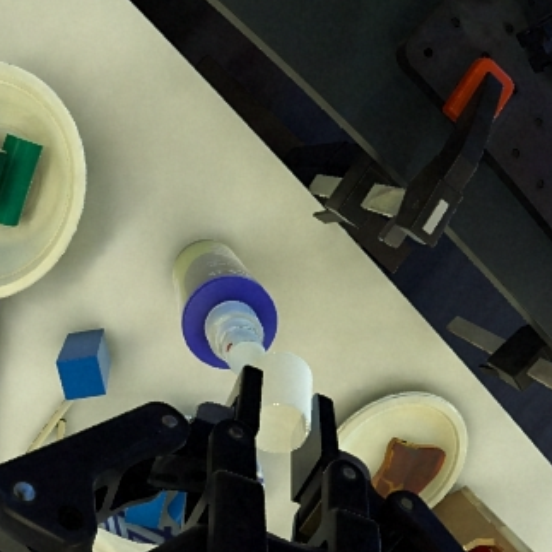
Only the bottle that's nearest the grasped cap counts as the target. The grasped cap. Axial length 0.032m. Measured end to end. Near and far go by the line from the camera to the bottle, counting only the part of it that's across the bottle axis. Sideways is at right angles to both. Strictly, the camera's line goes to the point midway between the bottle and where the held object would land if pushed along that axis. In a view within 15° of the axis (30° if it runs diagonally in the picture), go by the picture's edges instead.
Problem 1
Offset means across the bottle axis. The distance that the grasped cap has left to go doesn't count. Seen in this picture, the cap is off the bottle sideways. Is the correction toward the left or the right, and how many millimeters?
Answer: Toward the left, 8 mm
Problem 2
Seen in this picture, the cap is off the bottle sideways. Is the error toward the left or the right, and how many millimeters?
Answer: Toward the right, 8 mm
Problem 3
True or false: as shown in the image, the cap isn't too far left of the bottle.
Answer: True
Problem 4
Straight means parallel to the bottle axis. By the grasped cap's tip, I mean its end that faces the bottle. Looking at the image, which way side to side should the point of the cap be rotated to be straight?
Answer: Left
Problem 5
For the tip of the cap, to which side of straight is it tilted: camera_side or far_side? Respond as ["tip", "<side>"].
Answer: ["tip", "camera_side"]
